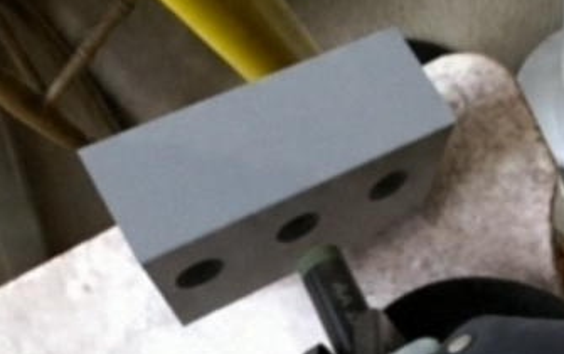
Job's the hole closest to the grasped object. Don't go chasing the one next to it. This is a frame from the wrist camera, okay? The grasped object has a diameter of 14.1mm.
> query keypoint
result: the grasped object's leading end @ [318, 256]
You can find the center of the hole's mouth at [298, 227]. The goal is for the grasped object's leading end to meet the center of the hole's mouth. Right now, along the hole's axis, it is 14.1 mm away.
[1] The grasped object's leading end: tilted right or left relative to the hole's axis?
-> Right
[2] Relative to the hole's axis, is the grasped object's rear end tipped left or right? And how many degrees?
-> Left, 4.7 deg
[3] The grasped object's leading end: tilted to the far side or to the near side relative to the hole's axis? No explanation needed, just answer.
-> Far side
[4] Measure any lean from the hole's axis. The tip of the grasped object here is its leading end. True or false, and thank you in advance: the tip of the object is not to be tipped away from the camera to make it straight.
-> True
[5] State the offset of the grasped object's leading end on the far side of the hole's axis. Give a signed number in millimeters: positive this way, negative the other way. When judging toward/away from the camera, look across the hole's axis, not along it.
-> -8.1
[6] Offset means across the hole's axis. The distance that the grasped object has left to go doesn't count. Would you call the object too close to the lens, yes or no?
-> Yes
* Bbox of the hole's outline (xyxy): [276, 212, 320, 242]
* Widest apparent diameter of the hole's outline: 50 px
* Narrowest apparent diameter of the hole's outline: 20 px
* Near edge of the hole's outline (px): [292, 218]
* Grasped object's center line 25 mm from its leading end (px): [350, 326]
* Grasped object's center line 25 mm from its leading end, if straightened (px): [361, 329]
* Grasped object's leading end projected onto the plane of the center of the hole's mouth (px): [294, 217]
